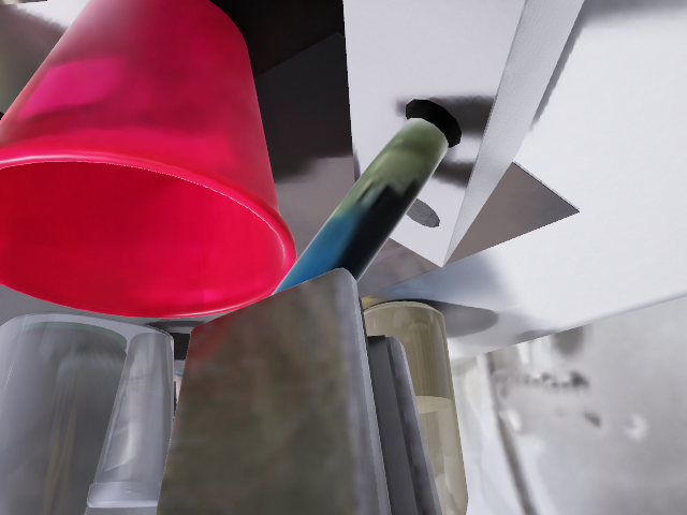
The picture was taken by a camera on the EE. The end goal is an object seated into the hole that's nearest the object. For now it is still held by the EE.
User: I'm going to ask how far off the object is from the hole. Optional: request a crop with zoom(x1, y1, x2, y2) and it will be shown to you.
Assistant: zoom(250, 0, 560, 310)
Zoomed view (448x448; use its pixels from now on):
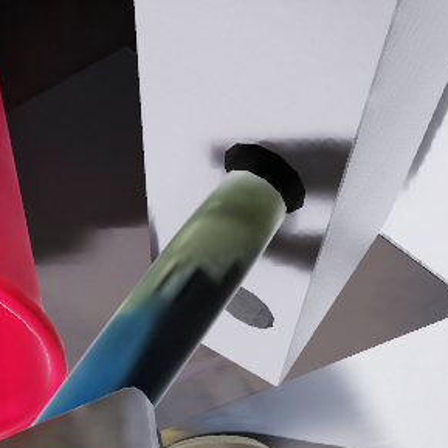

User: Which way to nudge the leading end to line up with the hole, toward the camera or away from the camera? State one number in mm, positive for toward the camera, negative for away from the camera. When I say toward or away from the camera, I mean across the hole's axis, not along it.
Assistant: -5.2

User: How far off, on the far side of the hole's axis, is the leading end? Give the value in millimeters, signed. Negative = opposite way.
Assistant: -5.2

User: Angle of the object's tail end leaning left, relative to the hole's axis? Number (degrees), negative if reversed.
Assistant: 0

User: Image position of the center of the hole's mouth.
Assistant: [263, 179]

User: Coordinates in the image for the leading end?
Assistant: [254, 197]

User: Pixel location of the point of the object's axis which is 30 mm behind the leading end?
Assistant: [124, 373]

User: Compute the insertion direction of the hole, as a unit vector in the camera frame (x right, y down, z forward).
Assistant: [0.56, -0.77, 0.30]

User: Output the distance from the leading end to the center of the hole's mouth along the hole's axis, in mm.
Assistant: 6.7 mm

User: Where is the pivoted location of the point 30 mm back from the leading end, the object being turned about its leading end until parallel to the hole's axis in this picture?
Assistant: [123, 374]

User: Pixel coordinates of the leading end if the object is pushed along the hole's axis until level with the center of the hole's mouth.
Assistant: [279, 162]
